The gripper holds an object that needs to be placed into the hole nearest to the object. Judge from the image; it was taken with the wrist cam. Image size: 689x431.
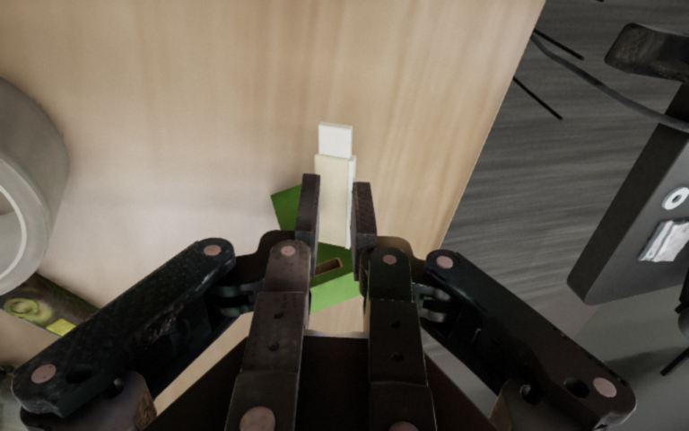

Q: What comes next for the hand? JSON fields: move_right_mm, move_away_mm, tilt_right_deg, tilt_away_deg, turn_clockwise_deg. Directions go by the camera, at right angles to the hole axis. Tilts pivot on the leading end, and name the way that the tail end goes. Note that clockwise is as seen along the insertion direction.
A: {"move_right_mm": -8.5, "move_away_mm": 4.0, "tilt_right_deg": -13, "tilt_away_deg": -2, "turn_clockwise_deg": -32}
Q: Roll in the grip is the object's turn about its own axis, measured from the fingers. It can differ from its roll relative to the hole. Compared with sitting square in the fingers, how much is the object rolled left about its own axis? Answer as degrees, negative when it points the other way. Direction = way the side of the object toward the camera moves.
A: +15
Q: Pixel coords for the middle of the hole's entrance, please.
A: [322, 268]
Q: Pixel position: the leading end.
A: [333, 242]
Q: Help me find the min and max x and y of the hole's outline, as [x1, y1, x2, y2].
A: [305, 258, 339, 277]
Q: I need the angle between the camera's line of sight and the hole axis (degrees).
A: 41°
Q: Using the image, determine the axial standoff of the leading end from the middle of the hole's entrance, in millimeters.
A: 18.4 mm
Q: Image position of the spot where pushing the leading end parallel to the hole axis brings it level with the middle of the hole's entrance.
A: [341, 268]
